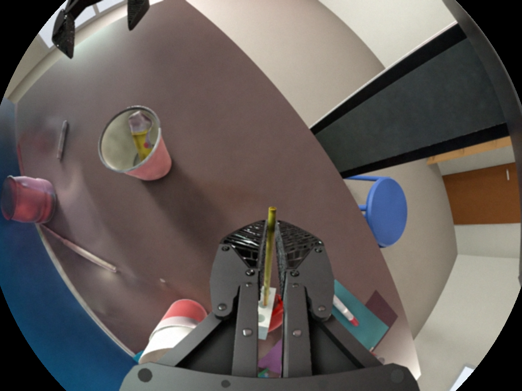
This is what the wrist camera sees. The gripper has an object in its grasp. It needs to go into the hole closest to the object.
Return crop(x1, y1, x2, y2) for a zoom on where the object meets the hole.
crop(220, 260, 320, 360)
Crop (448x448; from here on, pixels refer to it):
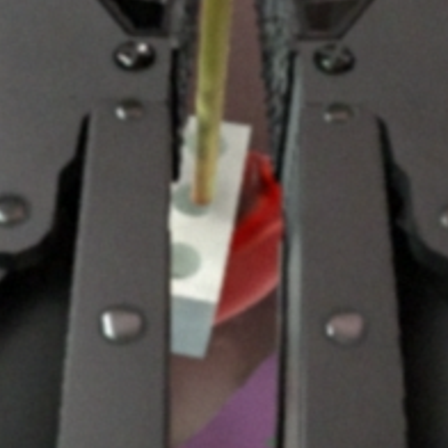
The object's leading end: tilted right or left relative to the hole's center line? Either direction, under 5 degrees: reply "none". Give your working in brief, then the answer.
Leading end at (202, 197)
50 mm back along its center line: (213, 70)
If it were straight, that would be at (226, 66)
The difference has a component of 12.0 px left
At about 4.46 px/mm, that's 12.0 / 4.46 = 2.7 mm
Its tail end leans asin(2.7 / 50) = 3° that way, so its leading end points right
Answer: none
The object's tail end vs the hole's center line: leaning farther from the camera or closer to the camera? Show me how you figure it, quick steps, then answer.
If it were straight, the object would be seen about 38° from end-on
It's seen about 36° from end-on
Its tail end leans 38 - 36 = 2° closer to the camera, so its leading end points farther from the camera
Answer: closer
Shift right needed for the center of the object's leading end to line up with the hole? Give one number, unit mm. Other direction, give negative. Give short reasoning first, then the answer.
Leading end at (202, 197), hole at (193, 199)
Gap along the axis ≈ 1.7 mm
Pushed straight in, it lands at (202, 201)
Its miss has a component of 8.8 px right
Scale that way ≈ 3.82 px/mm
Offset = 8.8 / 3.82 = 2.3 mm
Answer: -2.3
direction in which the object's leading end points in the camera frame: [-0.03, 0.93, 0.37]
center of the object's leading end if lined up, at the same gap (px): (194, 196)
